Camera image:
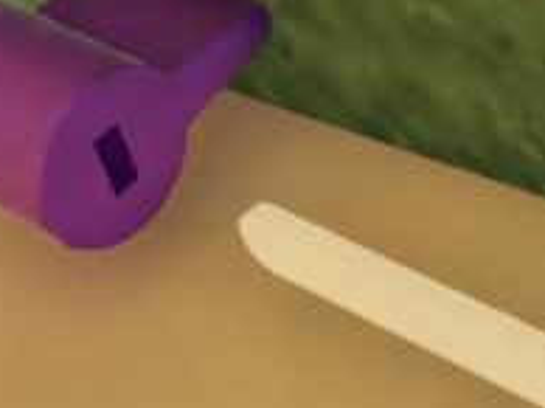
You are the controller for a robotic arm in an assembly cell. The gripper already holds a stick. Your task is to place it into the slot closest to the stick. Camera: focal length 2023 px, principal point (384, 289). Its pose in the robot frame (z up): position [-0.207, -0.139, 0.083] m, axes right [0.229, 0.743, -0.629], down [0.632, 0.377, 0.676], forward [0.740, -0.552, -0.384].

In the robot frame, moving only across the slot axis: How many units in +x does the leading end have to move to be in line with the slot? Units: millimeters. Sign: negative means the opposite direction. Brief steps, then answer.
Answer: Move down in the image ≈ 0.1 mm, along [0.46, 0.00, 0.89]
Move away from the camera ≈ 3.6 mm, along [0.89, 0.00, -0.46]
x: 0.1 × 0.46 + 3.6 × 0.89 = 3.2 mm
Final answer: 3.2

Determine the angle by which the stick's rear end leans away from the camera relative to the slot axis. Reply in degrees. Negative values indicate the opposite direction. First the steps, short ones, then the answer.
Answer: If it were straight, the stick would be seen about 52° from end-on
It's seen about 46° from end-on
Its rear end leans 52 - 46 = 6° toward the camera, so its leading end points away from the camera
Final answer: -6

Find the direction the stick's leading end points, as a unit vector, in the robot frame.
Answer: [0.11, -0.99, -0.04]

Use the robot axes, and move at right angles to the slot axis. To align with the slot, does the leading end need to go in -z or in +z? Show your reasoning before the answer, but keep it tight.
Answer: Move down in the image ≈ 0.1 mm, along [0.46, 0.00, 0.89]
Move away from the camera ≈ 3.6 mm, along [0.89, 0.00, -0.46]
z: 0.1 × 0.89 + 3.6 × -0.46 = -1.6 mm
Final answer: -z

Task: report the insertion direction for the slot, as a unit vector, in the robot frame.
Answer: [0.00, -1.00, 0.00]

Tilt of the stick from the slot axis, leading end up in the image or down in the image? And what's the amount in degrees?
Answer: down, 1°

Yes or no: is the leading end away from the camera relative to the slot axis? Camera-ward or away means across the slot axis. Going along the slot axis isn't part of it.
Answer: no

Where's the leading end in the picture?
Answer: (249, 227)

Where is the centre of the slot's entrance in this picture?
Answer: (116, 160)

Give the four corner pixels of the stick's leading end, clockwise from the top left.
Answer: (232, 210), (249, 197), (265, 243), (249, 256)

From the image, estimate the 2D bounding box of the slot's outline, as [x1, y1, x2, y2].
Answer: [93, 121, 139, 198]

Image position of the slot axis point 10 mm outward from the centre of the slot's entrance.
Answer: (194, 200)

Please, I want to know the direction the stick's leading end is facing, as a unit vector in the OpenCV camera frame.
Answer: [-0.69, -0.33, 0.64]

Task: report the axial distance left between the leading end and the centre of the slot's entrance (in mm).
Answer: 19.3 mm

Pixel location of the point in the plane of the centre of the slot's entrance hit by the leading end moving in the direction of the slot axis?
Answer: (92, 146)
